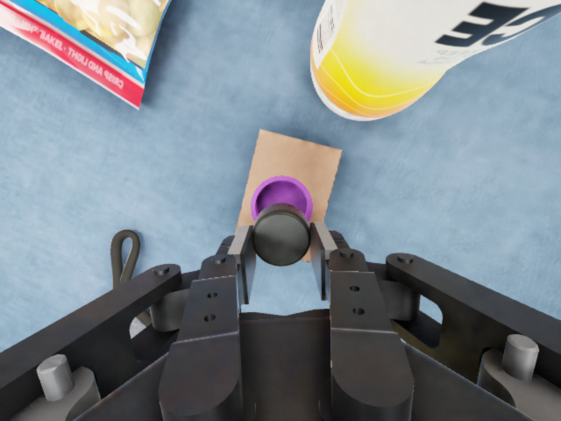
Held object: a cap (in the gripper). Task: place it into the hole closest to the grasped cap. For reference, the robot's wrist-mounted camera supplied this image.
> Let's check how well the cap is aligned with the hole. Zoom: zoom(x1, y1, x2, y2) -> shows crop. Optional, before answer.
zoom(180, 140, 350, 310)
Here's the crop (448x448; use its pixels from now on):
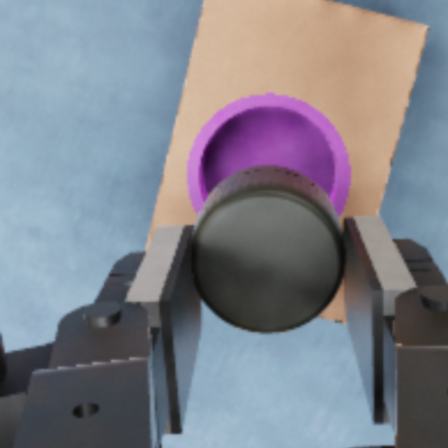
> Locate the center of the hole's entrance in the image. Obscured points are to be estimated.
(268, 176)
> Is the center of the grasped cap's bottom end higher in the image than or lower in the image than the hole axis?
Lower
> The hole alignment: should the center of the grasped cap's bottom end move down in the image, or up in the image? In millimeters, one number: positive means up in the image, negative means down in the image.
10.1
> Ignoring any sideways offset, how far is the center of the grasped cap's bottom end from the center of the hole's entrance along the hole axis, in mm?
Unclear from nearly end-on: about 5 to 23 mm. A look from the side would help.
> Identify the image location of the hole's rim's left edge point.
(198, 176)
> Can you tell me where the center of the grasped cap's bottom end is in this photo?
(268, 234)
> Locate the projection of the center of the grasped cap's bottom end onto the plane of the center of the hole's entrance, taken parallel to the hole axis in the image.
(268, 221)
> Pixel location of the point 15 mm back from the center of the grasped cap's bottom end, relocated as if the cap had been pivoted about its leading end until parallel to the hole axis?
(267, 248)
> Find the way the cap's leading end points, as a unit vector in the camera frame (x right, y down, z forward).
[0.02, -0.25, 0.97]
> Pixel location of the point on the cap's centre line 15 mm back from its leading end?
(266, 260)
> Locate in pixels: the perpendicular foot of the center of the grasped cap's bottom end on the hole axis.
(268, 184)
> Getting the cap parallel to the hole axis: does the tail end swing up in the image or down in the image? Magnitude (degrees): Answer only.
Up, 8°
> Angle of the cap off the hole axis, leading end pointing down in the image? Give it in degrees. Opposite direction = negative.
-8
